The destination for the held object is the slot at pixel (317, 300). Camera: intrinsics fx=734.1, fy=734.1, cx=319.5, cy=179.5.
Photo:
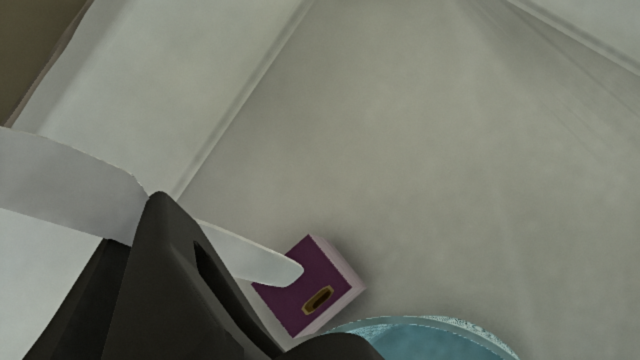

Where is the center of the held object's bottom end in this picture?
x=295, y=277
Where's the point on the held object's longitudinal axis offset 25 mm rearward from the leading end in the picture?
x=263, y=265
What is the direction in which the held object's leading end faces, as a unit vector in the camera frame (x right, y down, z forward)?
[0.34, 0.26, 0.90]
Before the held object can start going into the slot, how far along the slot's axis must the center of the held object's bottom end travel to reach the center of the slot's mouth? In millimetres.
Unclear when looking along the axis: roughly 23 to 51 mm. A look from the side would settle it.
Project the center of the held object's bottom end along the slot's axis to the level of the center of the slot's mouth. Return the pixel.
x=317, y=278
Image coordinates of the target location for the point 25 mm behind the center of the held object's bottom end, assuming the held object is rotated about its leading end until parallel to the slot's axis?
x=273, y=276
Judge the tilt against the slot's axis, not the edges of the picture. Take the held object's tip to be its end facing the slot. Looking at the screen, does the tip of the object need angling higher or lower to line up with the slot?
Higher
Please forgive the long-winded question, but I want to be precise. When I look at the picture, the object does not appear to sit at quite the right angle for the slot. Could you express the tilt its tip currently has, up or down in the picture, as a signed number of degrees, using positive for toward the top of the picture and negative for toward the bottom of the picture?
-7°
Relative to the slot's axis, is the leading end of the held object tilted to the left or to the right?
right
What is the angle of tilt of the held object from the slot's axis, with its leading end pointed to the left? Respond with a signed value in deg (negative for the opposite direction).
-7
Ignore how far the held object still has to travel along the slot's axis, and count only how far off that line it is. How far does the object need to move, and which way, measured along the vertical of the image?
8.1 mm toward the bottom
